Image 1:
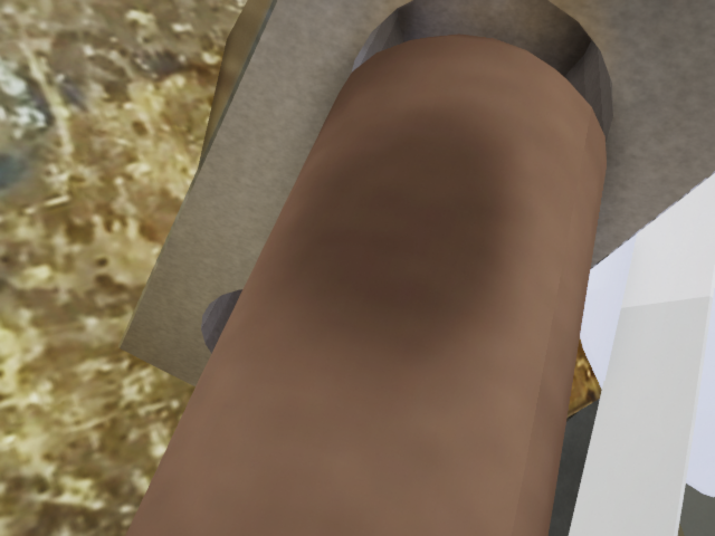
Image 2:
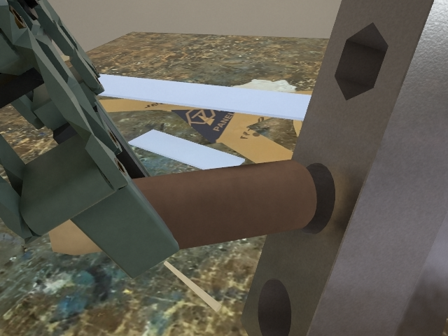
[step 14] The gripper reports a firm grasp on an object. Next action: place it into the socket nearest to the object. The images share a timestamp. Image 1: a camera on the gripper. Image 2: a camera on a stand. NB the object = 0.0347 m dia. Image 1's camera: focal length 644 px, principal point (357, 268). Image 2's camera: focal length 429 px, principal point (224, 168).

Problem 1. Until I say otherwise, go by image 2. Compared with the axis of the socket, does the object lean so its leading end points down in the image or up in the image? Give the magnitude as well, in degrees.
14° up
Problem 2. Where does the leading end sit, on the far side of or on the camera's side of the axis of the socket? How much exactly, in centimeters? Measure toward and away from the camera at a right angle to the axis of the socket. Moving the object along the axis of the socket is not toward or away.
0.04 cm to the far side
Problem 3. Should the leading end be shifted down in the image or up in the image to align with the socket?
down
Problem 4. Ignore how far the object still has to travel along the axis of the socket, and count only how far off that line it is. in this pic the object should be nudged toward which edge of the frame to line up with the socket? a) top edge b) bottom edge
b
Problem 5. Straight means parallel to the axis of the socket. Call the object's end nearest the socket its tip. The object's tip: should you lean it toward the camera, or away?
away
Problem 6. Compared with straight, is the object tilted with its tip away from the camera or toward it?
It's tilted with its tip toward the camera.
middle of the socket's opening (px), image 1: (473, 118)
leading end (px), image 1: (468, 131)
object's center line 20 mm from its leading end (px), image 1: (430, 252)
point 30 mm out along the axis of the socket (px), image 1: (443, 257)
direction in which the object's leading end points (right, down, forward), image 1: [0.31, -0.81, 0.51]
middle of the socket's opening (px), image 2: (312, 198)
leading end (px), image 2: (300, 193)
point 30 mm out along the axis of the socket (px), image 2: (260, 191)
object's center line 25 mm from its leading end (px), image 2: (255, 199)
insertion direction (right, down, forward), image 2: [0.92, 0.14, 0.38]
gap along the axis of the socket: 0.71 cm
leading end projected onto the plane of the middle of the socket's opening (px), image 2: (312, 194)
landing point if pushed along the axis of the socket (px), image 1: (474, 105)
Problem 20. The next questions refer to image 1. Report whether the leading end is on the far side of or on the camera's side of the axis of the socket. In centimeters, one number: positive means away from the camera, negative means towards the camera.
-0.20
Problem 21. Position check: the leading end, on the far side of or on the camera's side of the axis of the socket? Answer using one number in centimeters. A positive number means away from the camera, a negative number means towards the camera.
-0.20
